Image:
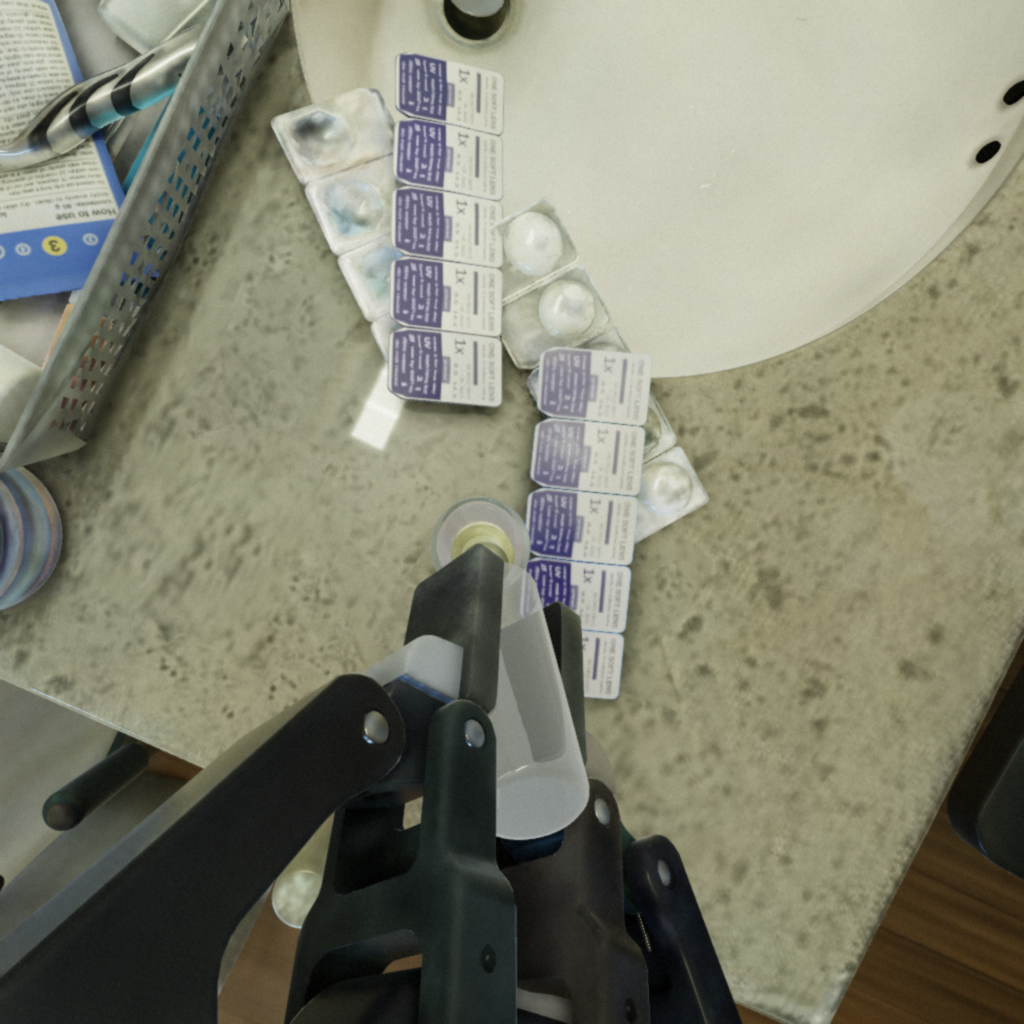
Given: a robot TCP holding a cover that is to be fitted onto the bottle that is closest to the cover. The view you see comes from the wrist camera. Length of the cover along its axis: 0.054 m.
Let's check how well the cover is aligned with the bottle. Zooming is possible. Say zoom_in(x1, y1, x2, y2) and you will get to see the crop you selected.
zoom_in(300, 490, 610, 800)
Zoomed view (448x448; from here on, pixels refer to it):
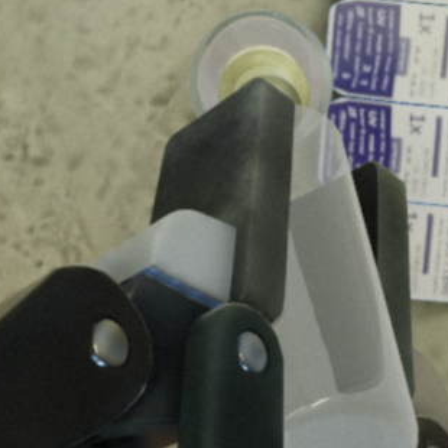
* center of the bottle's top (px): (266, 110)
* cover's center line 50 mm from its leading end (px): (324, 430)
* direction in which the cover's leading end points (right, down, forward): [-0.13, -0.53, 0.84]
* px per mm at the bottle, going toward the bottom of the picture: 5.9
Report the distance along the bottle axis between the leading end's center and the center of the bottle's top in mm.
Can't tell exactly from nearly end-on: roughly 0 to 13 mm. A look from the side would help.
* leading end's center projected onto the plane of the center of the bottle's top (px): (276, 146)
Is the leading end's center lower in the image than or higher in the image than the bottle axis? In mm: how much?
lower, 6.2 mm
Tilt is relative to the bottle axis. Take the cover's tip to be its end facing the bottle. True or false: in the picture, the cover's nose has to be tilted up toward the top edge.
False
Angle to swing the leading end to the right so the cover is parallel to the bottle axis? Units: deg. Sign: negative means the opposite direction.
5
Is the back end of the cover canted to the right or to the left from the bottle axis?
right
